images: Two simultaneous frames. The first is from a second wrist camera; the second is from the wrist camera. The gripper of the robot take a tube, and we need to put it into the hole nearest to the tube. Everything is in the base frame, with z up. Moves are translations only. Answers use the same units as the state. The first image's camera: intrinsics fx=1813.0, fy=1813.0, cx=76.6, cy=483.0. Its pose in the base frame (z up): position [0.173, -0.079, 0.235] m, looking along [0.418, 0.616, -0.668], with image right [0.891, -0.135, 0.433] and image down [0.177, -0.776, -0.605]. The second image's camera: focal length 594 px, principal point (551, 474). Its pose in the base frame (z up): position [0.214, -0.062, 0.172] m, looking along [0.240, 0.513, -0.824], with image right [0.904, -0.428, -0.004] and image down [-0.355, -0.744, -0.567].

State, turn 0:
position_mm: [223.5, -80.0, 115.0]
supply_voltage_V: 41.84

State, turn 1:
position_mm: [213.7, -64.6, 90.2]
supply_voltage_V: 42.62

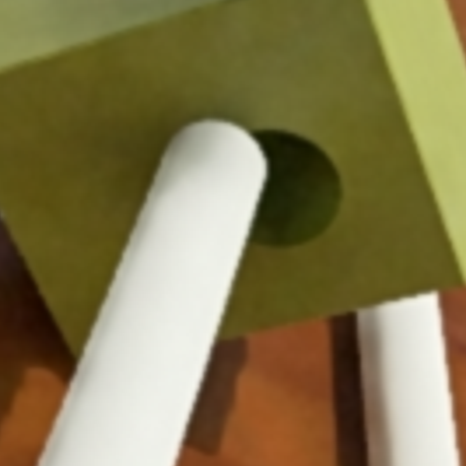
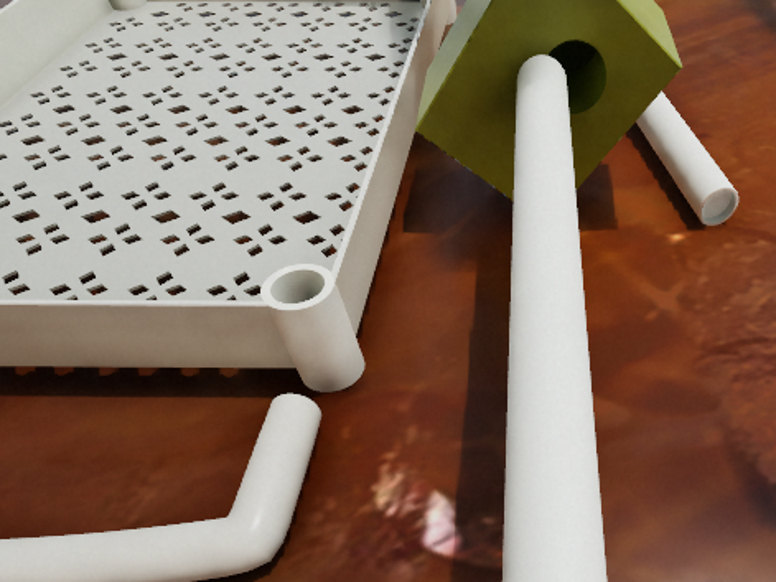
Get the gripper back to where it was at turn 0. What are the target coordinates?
[223.5, -80.0, 115.0]
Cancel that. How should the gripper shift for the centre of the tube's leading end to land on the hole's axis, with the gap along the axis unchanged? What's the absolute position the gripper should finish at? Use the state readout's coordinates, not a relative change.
[223.0, -68.7, 90.4]
